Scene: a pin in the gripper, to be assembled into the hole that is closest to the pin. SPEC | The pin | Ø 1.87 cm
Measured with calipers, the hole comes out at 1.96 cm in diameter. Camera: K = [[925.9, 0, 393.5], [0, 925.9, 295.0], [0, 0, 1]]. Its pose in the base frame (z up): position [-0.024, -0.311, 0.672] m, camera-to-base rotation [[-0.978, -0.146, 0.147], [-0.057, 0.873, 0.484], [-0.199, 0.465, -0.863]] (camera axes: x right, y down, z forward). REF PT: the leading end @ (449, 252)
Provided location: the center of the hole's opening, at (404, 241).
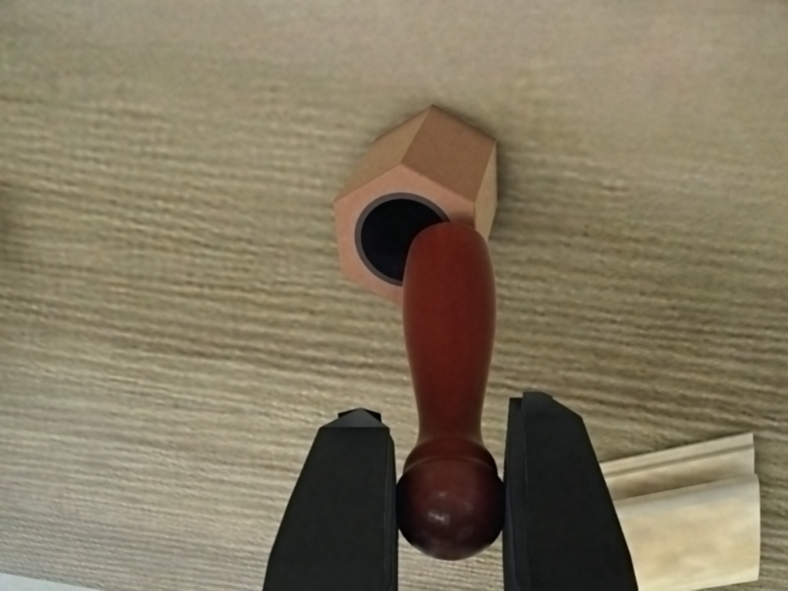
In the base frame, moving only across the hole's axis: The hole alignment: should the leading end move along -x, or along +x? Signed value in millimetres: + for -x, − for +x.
-10.1
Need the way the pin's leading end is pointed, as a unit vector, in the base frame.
[0.17, -0.22, -0.96]
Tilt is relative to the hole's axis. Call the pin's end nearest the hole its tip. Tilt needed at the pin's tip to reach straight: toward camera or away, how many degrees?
Away, 10°
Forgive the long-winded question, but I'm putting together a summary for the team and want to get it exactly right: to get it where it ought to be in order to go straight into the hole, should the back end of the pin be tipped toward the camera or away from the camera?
Toward
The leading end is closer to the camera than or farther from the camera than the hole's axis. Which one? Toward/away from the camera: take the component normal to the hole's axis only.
closer
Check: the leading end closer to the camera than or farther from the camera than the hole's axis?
closer
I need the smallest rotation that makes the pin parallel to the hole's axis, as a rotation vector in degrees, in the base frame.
[13, 10, 0]
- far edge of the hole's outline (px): (390, 277)
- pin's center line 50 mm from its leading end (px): (449, 436)
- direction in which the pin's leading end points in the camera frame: [0.04, -0.66, 0.75]
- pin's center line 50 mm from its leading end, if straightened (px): (403, 381)
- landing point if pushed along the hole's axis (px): (451, 244)
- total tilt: 16°
